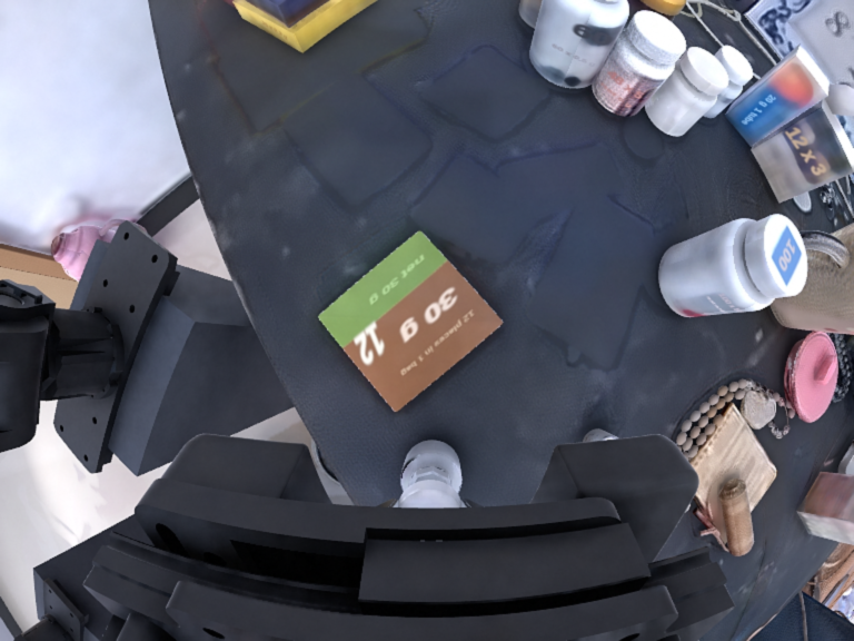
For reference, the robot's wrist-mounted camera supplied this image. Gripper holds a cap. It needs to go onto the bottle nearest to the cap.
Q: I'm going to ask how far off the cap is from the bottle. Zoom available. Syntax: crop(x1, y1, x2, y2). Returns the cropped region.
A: crop(360, 430, 480, 550)
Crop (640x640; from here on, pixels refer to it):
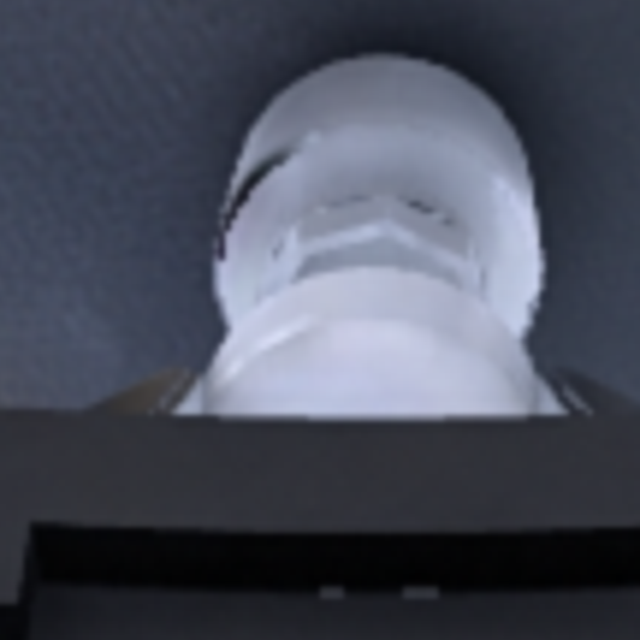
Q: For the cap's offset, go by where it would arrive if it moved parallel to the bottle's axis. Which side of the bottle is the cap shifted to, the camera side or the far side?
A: The camera side, 1.7 mm.
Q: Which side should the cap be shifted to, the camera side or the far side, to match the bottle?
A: The far side, 1.7 mm.
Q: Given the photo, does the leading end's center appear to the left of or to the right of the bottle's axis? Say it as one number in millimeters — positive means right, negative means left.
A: 0.1
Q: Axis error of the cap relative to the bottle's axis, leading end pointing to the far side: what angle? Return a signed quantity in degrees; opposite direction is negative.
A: -2
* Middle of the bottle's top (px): (374, 331)
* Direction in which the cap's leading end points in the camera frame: [0.01, 0.03, 1.00]
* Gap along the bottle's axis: 21.4 mm
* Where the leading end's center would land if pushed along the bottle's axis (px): (375, 314)
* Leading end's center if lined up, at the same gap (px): (370, 429)
